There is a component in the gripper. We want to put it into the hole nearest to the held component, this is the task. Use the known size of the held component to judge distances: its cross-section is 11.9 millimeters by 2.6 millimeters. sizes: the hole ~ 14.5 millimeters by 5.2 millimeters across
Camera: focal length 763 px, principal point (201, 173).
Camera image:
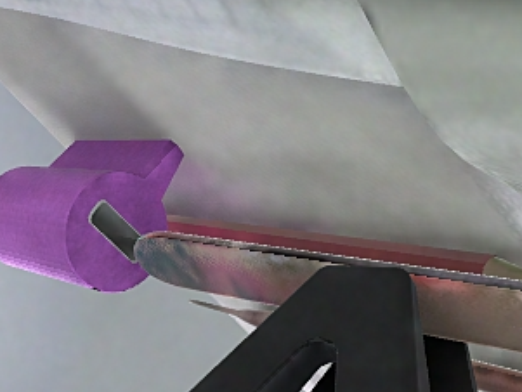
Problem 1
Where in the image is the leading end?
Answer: (137, 253)
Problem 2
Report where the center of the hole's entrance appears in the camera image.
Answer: (118, 232)
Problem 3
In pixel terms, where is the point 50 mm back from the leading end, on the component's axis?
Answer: (343, 288)
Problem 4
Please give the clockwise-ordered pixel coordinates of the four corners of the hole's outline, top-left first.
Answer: (103, 199), (147, 243), (134, 263), (88, 220)
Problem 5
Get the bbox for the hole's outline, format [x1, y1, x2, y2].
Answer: [88, 199, 147, 263]
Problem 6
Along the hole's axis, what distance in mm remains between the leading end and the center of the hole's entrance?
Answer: 2 mm
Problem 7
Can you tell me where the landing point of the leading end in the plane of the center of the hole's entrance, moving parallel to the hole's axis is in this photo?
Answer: (131, 252)
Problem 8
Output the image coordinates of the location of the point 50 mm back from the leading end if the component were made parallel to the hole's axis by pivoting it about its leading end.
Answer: (320, 290)
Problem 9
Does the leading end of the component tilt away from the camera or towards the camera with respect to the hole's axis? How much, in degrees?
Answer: Towards, 6.5°
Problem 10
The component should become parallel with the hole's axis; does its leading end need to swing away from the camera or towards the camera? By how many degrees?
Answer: Away, 6.5°
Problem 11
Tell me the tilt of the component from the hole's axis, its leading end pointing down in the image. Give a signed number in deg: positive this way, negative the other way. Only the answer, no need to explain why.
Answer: 1.1
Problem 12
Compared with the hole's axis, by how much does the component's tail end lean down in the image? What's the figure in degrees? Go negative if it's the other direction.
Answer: -1.1
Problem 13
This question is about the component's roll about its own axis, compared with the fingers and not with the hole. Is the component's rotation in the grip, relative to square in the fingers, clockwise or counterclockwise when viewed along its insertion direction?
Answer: Clockwise
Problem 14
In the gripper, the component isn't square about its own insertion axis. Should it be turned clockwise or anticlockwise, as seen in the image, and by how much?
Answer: anticlockwise, 20.5°
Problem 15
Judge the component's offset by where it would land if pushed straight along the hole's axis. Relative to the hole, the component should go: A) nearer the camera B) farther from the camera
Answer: A
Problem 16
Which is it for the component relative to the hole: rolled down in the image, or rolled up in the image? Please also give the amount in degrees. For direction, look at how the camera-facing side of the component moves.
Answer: Up, 22.6°
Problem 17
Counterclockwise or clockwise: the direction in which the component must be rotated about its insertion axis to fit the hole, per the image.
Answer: counterclockwise
